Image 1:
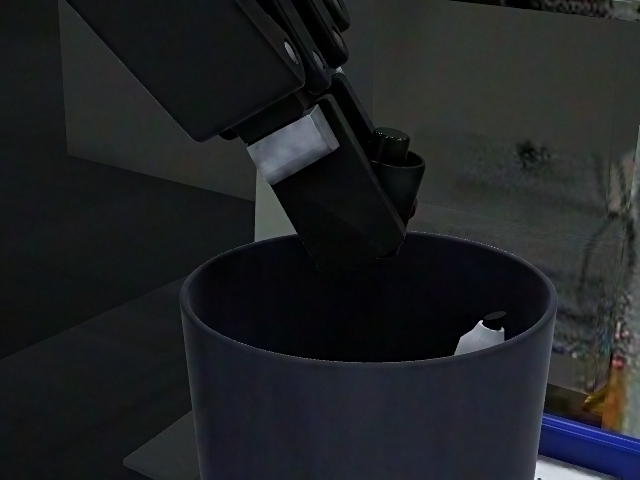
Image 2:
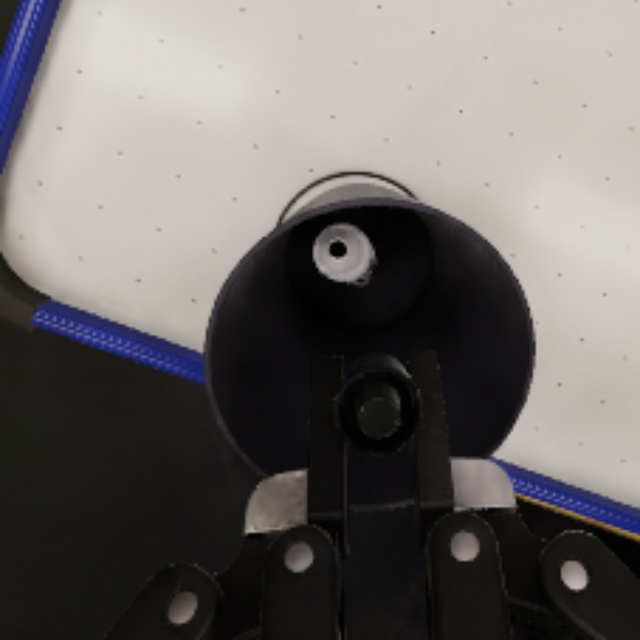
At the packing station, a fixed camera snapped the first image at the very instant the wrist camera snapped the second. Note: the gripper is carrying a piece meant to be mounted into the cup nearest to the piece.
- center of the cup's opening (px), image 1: x=368, y=289
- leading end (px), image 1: x=364, y=246
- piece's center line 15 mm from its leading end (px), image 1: x=379, y=186
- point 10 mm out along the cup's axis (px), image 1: x=368, y=249
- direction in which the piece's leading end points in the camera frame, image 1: [-0.21, 0.92, 0.33]
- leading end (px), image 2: x=376, y=384
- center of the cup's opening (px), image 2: x=374, y=363
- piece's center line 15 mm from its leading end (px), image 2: x=377, y=400
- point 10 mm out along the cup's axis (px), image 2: x=376, y=379
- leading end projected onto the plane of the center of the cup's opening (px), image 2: x=373, y=366
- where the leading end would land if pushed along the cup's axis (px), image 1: x=364, y=288
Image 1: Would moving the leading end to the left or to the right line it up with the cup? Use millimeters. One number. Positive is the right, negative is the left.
0.8
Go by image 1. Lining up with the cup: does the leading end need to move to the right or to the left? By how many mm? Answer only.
0.8 mm right
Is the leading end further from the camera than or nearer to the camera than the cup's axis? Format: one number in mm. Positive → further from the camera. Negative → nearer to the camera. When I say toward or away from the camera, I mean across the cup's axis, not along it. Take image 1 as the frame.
0.2
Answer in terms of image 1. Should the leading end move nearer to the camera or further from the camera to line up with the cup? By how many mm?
0.2 mm nearer
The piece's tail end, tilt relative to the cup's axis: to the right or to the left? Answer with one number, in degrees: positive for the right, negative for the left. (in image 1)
13
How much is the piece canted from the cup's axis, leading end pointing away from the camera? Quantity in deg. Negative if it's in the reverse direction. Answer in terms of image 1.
0
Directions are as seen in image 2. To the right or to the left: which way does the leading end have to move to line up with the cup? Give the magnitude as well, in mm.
0.2 mm right
